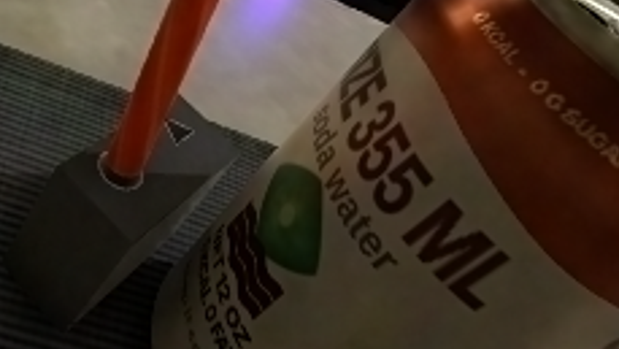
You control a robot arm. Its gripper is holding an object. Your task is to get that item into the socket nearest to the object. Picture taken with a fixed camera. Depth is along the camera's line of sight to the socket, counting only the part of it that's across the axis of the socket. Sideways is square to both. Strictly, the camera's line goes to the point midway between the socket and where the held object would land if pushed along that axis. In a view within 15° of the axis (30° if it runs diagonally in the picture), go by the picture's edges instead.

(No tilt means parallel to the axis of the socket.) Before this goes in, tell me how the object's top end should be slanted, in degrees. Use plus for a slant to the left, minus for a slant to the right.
-8°

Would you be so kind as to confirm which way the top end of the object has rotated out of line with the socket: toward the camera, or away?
Away

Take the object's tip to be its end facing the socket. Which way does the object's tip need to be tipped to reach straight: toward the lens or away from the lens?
Away from the lens, by 4°.

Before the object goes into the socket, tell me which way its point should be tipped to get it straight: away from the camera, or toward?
Away
